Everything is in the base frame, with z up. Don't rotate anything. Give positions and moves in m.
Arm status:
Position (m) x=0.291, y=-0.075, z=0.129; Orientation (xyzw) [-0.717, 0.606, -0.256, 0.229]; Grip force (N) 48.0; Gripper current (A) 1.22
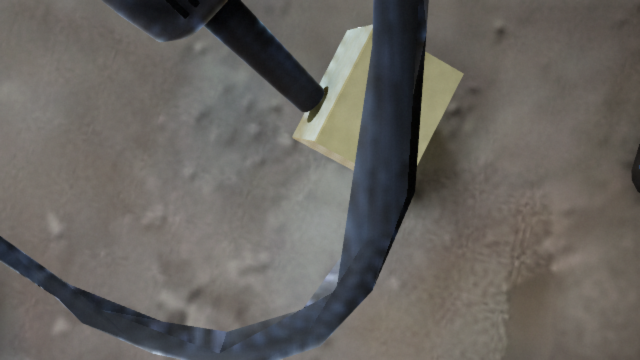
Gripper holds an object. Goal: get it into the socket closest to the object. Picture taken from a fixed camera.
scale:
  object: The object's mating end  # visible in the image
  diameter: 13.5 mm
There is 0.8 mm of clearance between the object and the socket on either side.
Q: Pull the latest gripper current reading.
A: 1.22 A
